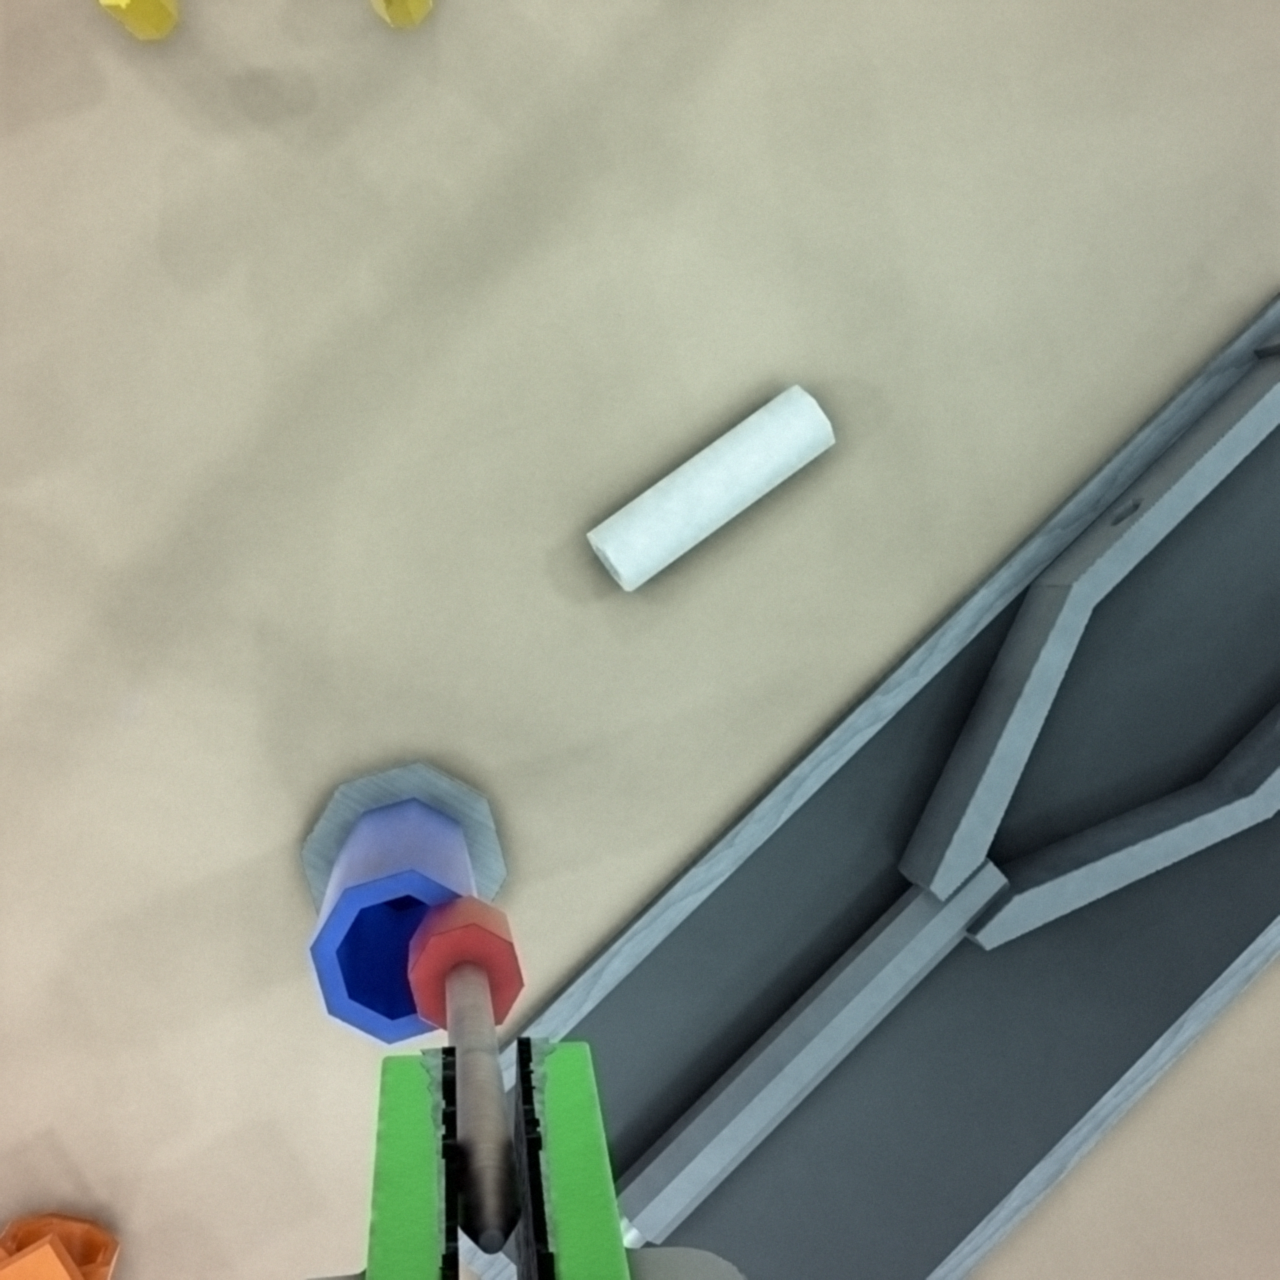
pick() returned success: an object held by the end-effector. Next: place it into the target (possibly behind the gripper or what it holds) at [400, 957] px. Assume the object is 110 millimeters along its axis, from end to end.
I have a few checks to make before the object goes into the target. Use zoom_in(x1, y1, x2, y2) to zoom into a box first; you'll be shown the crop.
zoom_in(220, 710, 610, 1100)
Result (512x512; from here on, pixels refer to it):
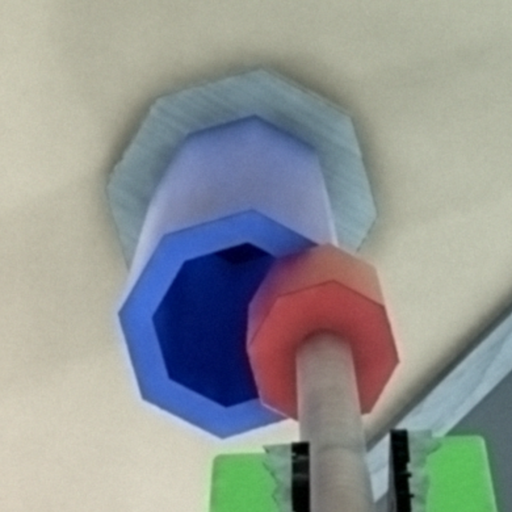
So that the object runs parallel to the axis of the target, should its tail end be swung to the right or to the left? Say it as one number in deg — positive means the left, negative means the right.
0
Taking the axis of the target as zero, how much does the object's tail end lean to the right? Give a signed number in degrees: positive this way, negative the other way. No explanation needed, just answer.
0
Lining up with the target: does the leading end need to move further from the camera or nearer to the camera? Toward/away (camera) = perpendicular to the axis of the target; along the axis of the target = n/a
further
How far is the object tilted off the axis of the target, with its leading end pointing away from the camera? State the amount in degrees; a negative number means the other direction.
1
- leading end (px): (319, 311)
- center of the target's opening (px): (237, 325)
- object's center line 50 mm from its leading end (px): (331, 432)
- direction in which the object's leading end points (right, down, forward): [-0.16, -0.04, 0.99]
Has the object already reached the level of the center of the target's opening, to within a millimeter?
yes
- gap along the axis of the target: 0.3 mm
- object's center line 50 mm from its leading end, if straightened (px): (334, 438)
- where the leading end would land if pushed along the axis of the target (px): (319, 310)
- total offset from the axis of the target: 11.4 mm
